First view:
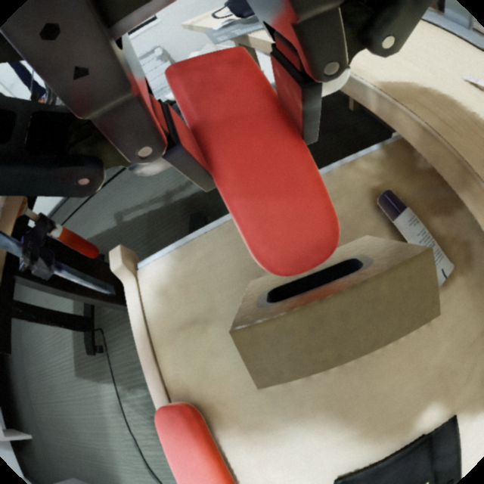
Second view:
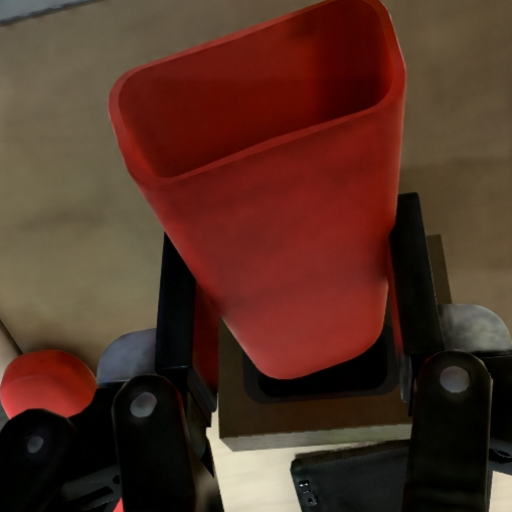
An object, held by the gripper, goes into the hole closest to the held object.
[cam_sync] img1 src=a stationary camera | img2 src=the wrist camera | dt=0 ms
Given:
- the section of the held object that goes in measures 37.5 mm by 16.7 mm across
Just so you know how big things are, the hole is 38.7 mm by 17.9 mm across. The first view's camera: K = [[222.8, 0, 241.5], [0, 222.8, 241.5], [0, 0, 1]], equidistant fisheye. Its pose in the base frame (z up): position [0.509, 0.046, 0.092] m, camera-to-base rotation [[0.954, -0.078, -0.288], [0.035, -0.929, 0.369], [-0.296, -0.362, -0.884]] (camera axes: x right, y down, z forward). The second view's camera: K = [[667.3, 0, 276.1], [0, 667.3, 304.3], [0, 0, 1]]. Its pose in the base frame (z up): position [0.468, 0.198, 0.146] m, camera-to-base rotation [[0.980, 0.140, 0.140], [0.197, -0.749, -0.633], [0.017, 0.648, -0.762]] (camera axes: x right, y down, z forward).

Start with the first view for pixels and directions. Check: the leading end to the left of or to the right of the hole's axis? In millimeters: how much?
left, 0.8 mm
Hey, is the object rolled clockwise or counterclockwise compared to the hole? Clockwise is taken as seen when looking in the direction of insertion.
counterclockwise
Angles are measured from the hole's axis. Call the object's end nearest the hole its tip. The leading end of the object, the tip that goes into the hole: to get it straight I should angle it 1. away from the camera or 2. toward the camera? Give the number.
1
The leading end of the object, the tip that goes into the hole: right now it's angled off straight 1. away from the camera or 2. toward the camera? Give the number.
2
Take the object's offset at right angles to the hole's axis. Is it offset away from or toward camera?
Away
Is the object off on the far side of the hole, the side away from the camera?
Yes
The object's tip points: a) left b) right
b
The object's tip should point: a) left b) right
a
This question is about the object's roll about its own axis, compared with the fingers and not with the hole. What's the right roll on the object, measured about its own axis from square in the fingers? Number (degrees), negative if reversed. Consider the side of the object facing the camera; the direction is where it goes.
16
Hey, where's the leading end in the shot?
[308, 267]
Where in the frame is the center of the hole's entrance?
[315, 279]
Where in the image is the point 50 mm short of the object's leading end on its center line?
[255, 152]
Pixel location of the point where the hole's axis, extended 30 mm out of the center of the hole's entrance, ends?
[286, 203]
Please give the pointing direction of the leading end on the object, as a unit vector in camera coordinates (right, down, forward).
[0.40, 0.91, -0.03]
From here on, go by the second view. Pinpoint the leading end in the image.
[319, 347]
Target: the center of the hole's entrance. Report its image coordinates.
[322, 363]
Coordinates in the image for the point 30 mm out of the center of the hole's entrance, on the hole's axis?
[318, 330]
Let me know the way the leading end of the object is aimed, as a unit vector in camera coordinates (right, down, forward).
[0.14, 0.40, 0.91]
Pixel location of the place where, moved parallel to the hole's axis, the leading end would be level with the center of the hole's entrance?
[319, 351]
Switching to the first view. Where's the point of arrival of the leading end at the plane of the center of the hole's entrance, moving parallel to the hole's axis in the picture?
[312, 277]
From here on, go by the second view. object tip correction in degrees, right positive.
-2
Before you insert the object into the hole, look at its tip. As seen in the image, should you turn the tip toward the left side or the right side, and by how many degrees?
The left side, 2 degrees
